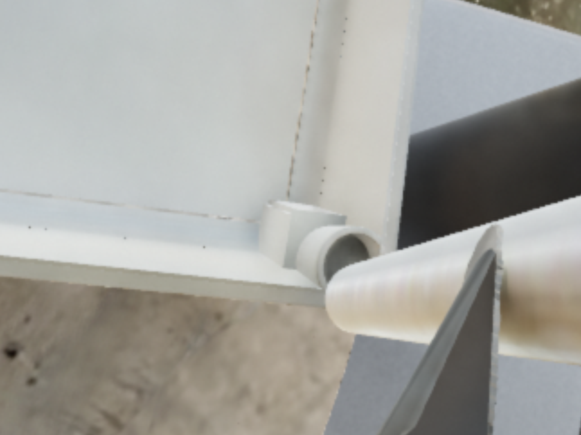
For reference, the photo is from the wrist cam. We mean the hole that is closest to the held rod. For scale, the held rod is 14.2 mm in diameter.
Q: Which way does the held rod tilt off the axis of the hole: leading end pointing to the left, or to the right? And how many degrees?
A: right, 4°
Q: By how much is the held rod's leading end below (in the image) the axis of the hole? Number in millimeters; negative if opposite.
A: 6.2
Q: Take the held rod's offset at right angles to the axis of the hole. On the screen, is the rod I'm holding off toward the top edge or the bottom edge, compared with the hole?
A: bottom
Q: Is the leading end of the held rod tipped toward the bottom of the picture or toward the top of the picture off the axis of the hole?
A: down
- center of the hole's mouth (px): (354, 266)
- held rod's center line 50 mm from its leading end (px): (406, 294)
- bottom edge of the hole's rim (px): (354, 300)
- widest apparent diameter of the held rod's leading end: 69 px
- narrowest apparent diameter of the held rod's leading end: 63 px
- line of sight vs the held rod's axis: 10°
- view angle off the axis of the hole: 13°
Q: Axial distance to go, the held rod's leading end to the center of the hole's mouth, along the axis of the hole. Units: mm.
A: Unclear when looking along the axis: probably 6 to 28 mm. A side view would help.
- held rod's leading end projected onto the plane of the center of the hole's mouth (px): (344, 294)
